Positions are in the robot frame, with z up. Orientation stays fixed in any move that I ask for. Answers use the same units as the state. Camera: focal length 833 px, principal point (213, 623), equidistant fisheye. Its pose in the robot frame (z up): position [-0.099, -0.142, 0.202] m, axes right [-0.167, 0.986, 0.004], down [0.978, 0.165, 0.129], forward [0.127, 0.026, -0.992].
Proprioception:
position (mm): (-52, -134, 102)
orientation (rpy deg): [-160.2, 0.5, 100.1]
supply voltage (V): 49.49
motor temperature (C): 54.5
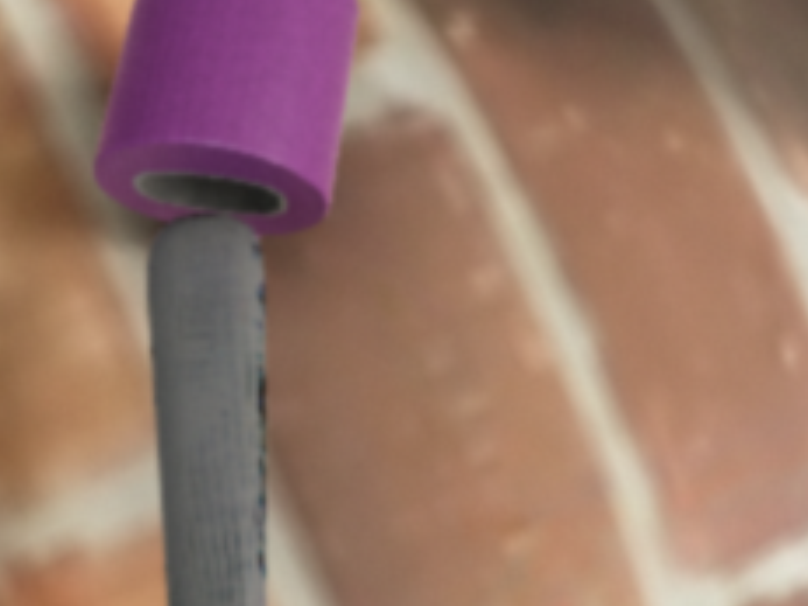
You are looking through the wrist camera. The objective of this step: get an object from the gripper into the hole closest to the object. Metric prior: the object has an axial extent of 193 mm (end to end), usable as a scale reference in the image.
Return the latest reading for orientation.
[-160.2, 0.5, 100.1]

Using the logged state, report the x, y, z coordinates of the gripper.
(-52, -134, 102)
